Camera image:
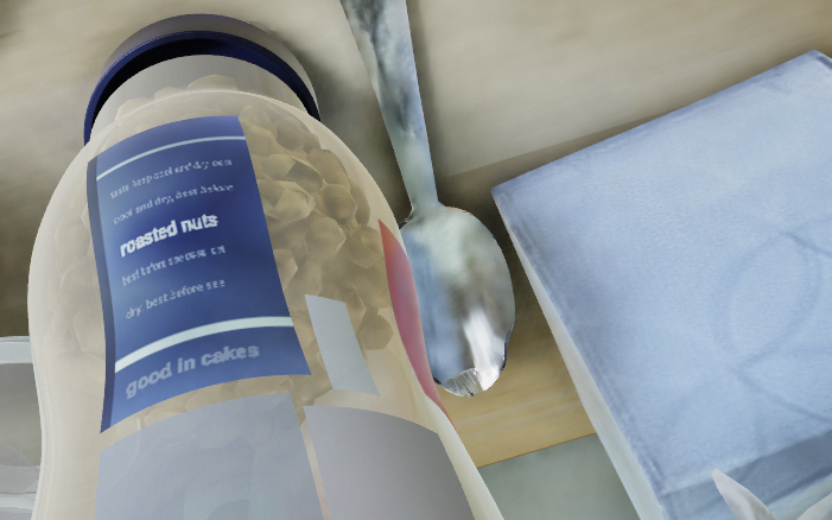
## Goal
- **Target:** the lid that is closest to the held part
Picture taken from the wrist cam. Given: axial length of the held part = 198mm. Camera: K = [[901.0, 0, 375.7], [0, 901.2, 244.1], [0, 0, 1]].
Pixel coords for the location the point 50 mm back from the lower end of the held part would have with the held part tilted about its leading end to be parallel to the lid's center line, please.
[200, 253]
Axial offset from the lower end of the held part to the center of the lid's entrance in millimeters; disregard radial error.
7.0 mm
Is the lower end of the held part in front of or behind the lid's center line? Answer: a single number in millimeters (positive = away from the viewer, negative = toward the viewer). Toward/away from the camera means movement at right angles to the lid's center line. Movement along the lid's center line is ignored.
-0.2
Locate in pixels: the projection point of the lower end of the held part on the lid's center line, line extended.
[205, 156]
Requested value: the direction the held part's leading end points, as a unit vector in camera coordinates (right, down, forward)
[-0.24, -0.61, 0.75]
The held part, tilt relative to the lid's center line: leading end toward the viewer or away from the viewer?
Toward
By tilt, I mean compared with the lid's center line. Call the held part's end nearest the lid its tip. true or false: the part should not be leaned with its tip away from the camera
false
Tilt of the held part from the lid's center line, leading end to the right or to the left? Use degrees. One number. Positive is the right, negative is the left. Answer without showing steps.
-6.8
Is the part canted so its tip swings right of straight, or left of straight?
Left
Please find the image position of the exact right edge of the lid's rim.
[316, 153]
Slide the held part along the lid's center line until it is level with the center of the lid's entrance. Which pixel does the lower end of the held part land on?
[205, 145]
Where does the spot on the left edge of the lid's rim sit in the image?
[90, 138]
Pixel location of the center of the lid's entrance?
[206, 145]
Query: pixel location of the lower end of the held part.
[205, 156]
